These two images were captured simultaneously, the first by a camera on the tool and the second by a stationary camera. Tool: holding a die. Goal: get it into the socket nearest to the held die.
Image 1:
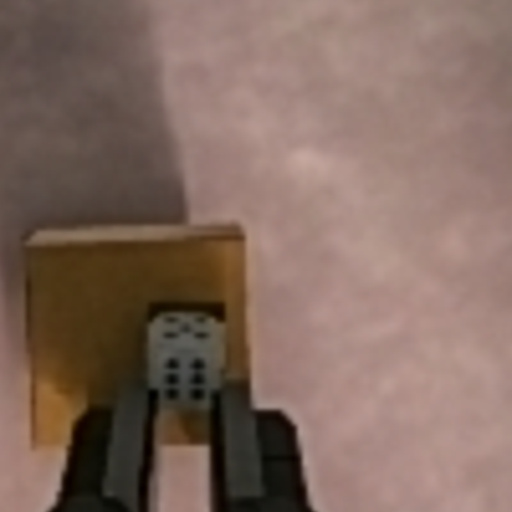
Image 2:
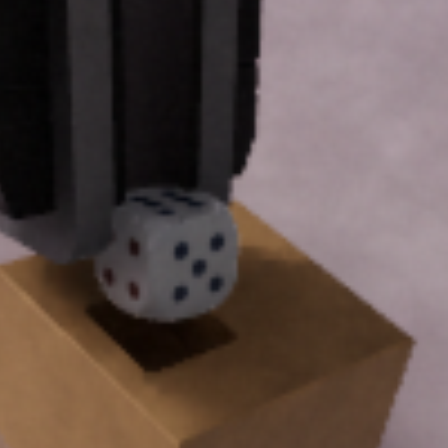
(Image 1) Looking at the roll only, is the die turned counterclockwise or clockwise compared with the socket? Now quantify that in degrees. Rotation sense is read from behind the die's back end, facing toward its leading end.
clockwise, 3°

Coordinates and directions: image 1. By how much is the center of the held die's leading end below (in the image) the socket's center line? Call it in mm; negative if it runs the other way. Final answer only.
0.2

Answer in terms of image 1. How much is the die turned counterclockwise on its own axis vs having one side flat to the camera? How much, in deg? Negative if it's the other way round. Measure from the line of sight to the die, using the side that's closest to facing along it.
1

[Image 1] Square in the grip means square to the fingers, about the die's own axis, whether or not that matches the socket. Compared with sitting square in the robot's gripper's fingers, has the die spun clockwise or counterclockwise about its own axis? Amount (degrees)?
clockwise, 1°

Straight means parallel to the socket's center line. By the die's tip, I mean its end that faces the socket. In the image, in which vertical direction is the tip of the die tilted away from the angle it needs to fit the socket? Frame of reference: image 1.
Up

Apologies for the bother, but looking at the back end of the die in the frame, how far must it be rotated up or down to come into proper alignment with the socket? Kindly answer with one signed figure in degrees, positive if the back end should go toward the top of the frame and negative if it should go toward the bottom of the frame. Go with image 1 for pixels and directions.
+16°
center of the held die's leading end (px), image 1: (186, 344)
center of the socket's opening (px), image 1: (186, 339)
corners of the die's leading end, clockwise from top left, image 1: (150, 311), (223, 312), (221, 377), (149, 375)
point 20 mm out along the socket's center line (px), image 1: (187, 364)
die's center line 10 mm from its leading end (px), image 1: (185, 372)
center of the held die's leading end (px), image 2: (166, 300)
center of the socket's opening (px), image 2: (162, 324)
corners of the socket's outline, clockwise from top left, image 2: (80, 309), (172, 279), (241, 338), (149, 374)
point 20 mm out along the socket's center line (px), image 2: (189, 184)
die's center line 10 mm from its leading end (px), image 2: (167, 221)
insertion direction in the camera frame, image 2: [-0.27, 0.83, 0.49]
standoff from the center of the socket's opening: 3.5 mm
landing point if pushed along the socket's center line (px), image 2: (161, 323)
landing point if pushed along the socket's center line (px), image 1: (186, 340)
